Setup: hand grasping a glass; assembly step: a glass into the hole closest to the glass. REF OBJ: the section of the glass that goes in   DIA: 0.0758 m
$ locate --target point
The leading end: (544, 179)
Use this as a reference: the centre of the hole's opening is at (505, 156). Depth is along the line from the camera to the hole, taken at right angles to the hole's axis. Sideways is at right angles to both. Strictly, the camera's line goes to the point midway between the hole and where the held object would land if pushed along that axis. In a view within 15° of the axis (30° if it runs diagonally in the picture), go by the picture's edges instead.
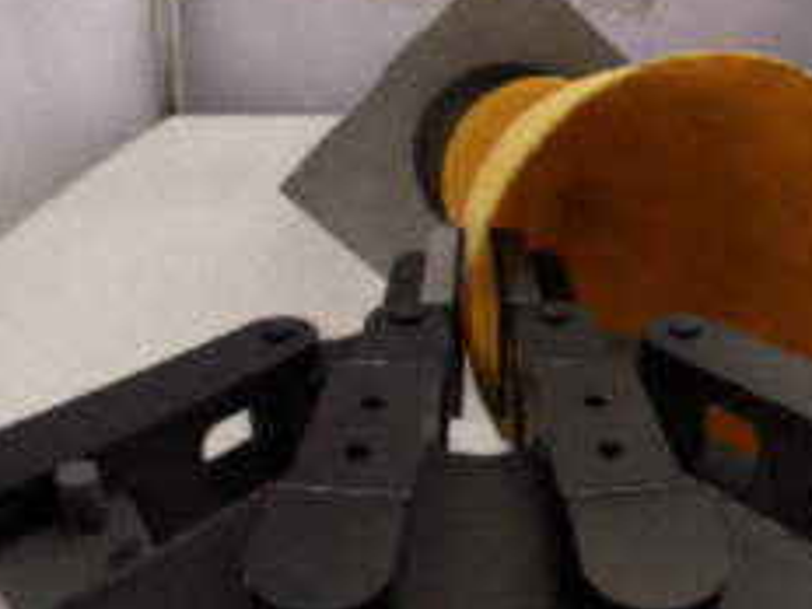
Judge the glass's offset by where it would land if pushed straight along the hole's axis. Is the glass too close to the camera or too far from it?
Too far
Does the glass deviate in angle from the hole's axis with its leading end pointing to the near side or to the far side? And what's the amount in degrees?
9.1° to the far side
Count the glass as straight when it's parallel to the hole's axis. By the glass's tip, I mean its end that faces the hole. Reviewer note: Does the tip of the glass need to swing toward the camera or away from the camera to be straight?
The tip needs to swing 9.1° toward the camera.
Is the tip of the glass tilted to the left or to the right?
The tip is tilted to the left.
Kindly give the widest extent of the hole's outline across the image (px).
188
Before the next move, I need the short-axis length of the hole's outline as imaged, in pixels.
178
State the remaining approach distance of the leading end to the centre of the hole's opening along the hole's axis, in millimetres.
Hard to tell from this far: probably 5 to 37 mm. A closer look would help.
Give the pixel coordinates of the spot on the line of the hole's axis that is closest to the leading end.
(514, 177)
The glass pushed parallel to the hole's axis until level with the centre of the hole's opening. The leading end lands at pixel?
(533, 158)
